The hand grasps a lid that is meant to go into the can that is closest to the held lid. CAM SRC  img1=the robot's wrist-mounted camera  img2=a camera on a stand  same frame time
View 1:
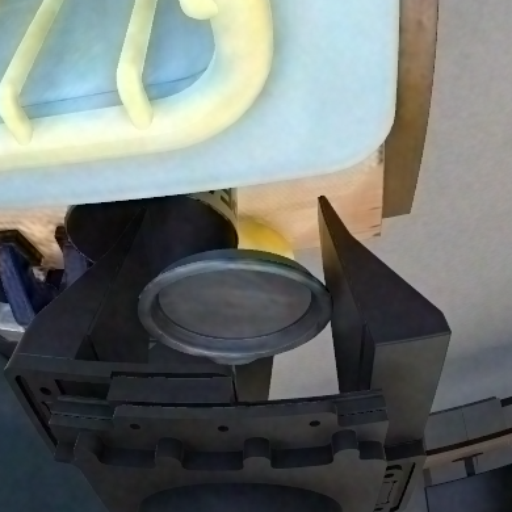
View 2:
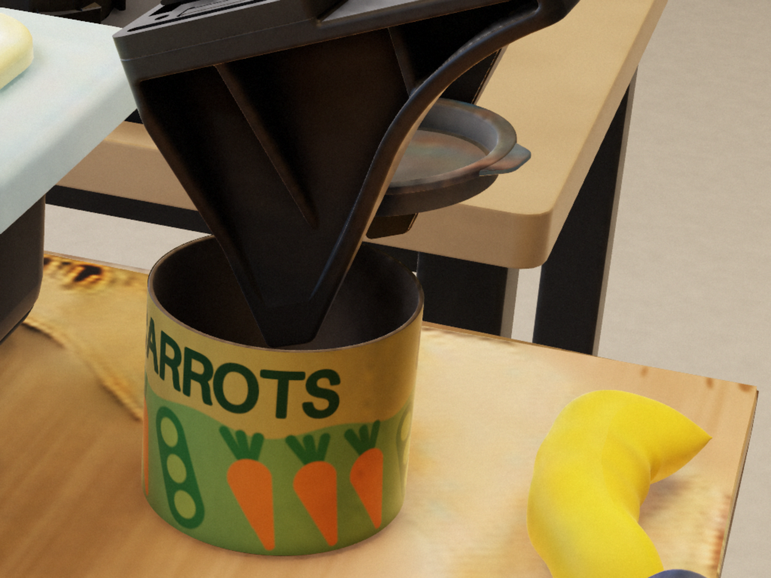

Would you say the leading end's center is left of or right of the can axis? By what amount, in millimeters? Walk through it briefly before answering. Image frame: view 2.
Leading end at (377, 172), can at (286, 286)
Gap along the axis ≈ 20.2 mm
Pushed straight in, it lands at (371, 248)
Its miss has a component of 81.7 px right
Scale that way ≈ 4.17 px/mm
Offset = 81.7 / 4.17 = 19.6 mm
Answer: 19.6 mm right
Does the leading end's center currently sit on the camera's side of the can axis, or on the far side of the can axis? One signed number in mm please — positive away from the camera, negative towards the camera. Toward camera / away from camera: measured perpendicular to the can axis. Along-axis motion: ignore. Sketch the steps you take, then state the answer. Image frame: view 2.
View 2: leading end at (377, 172), can at (286, 286)
View 1: leading end at (235, 298), can at (150, 240)
Let g be the gap along the axis, d the offset away from view 2's camera, and s the offset to the right in view 2
s ≈ 19.6 mm
In view 2 it looks 28.9 mm out along the axis: 0.9 g + 0.44 d - 0.01 s = 28.9
In view 1 it looks 31.6 mm across the axis (right is positive): 0.81 d + 0.59 s = 31.6
Solving: g = 20.2 mm, d = 24.7 mm
Answer: 24.7
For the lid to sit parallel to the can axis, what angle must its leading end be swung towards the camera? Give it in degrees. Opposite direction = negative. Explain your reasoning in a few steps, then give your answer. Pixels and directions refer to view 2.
If it were straight, the lid would be seen about 67° from end-on
It's seen about 70° from end-on
Its tail end leans 70 - 67 = 3° away from the camera, so its leading end points towards the camera
Answer: -3
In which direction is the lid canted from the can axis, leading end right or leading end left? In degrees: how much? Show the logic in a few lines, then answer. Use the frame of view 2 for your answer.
Leading end at (377, 172)
10 mm back along its center line: (376, 133)
If it were straight, that would be at (381, 134)
The difference has a component of 4.9 px left
At about 4.19 px/mm, that's 4.9 / 4.19 = 1.2 mm
Its tail end leans asin(1.2 / 10) = 7° that way, so its leading end points right
Answer: 7 degrees right
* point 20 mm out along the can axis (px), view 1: (145, 288)
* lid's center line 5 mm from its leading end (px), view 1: (235, 310)
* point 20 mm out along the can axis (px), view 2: (291, 209)
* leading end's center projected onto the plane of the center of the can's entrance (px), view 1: (234, 251)
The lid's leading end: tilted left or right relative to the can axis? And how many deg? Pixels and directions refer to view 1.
1 degree right
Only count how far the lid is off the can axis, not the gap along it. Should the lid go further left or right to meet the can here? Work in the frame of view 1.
left
